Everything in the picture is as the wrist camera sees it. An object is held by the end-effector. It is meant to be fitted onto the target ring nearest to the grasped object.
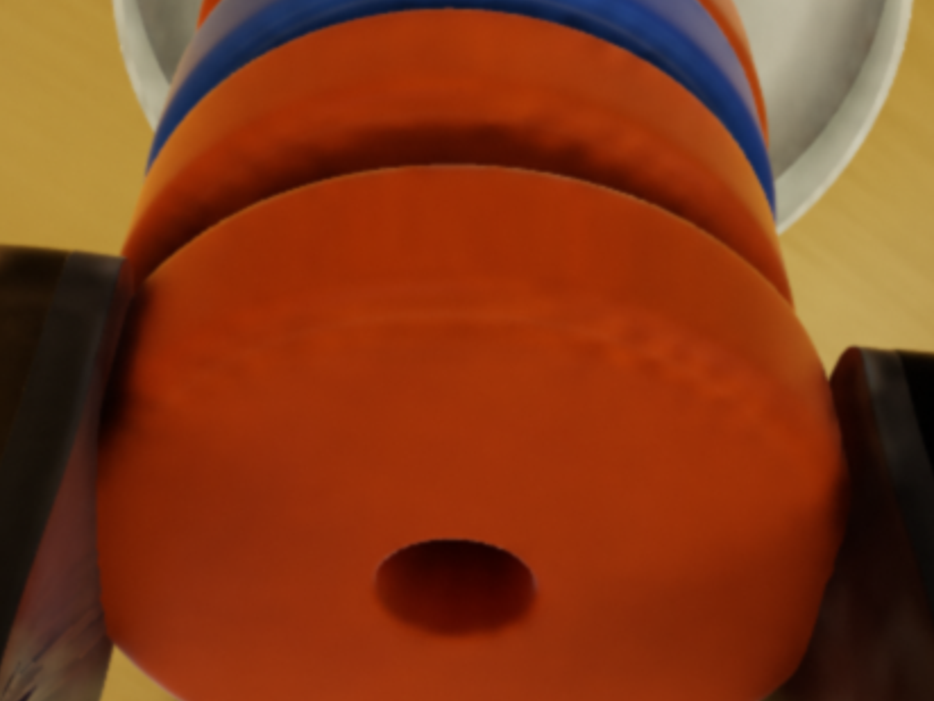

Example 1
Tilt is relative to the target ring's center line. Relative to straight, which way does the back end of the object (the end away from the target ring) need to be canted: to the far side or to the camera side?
Camera side
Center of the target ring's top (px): (447, 395)
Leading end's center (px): (458, 430)
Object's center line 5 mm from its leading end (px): (456, 508)
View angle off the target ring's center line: 44°
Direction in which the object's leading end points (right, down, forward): [0.05, -0.65, 0.76]
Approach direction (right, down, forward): [0.04, -0.59, 0.80]
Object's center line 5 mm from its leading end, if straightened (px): (457, 503)
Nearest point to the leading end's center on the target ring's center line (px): (446, 433)
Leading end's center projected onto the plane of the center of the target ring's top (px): (459, 392)
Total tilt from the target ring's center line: 4°
